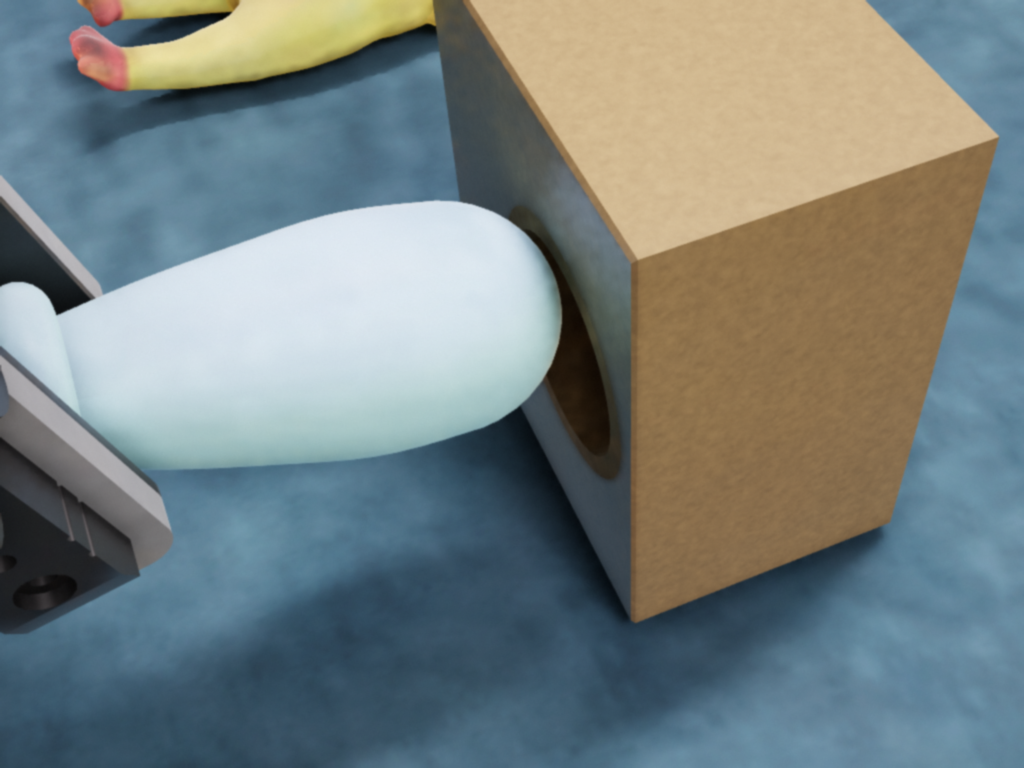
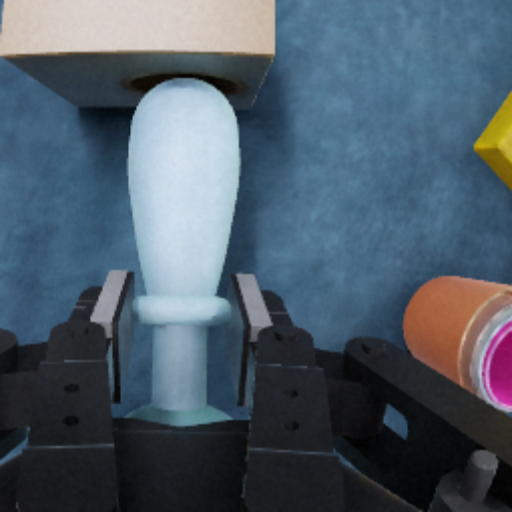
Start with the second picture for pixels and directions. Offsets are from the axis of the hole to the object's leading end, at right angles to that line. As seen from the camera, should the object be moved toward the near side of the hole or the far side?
far

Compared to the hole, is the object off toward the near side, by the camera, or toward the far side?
Toward the near side, 11.8 mm.

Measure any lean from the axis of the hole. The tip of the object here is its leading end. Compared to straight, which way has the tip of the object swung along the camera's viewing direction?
Away from the camera

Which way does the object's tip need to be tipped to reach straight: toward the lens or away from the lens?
Toward the lens, by 12°.

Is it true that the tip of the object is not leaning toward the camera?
Yes
